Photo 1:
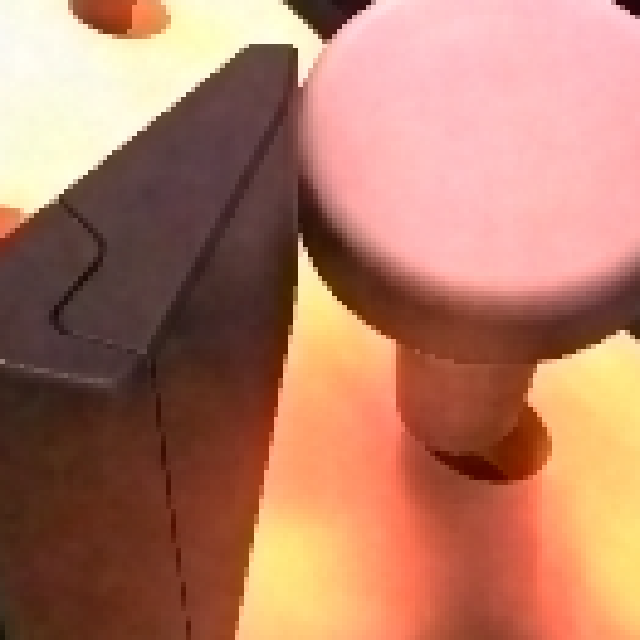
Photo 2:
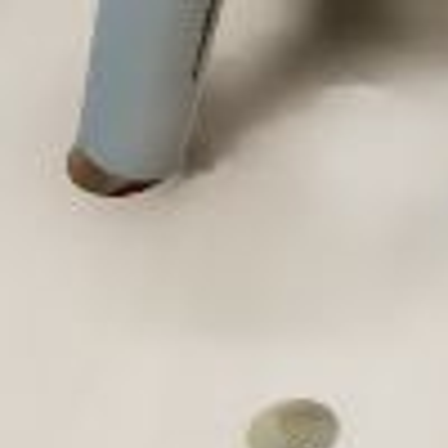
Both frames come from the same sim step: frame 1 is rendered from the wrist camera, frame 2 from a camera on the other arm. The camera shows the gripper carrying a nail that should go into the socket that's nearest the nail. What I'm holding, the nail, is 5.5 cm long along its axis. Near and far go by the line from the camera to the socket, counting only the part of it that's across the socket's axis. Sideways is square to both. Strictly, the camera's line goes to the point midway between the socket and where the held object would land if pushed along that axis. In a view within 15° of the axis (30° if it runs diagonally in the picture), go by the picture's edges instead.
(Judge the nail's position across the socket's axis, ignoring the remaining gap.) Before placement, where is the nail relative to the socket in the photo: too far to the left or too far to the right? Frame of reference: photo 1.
It's too far to the left.
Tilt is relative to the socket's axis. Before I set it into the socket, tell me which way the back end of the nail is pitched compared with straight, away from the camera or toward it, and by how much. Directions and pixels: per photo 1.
Toward the camera by 26°
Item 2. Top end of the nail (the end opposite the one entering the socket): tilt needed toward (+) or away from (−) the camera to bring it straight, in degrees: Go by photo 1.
-26°
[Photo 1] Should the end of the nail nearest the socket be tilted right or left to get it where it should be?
left
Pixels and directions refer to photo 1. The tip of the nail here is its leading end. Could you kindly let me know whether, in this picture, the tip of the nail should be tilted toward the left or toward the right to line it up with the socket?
The tip should be tilted toward the left.
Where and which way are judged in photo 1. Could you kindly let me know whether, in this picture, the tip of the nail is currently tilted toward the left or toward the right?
The tip is tilted toward the right.
